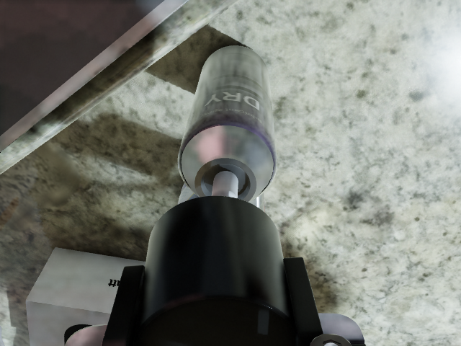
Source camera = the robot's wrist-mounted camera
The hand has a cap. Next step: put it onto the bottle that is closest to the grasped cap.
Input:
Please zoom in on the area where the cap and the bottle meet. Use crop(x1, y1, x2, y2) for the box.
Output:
crop(100, 156, 290, 346)
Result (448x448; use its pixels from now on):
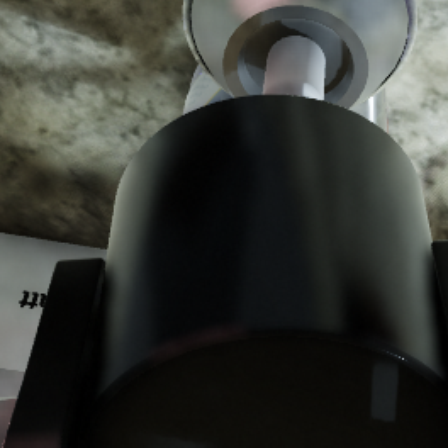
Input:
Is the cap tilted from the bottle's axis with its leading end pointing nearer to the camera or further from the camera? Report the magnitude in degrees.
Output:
Nearer, 1°
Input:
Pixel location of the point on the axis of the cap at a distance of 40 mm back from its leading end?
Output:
[274, 421]
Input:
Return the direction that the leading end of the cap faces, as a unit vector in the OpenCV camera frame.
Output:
[-0.04, -0.56, 0.83]
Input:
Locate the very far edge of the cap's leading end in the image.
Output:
[260, 321]
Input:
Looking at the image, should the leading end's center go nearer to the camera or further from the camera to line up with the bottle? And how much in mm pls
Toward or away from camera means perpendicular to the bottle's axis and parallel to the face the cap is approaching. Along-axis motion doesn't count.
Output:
Further, 0.4 mm
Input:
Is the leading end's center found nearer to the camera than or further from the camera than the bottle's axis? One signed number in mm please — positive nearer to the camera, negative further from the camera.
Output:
0.4
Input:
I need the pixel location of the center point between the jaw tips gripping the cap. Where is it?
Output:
[274, 289]
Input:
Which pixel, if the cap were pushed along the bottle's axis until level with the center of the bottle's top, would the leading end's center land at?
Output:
[281, 106]
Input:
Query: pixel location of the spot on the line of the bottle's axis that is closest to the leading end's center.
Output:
[282, 219]
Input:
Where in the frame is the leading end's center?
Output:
[270, 216]
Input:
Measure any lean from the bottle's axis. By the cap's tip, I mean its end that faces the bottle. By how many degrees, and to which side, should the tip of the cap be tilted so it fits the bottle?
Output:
5° to the right
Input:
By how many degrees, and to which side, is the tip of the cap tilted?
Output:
5° to the left
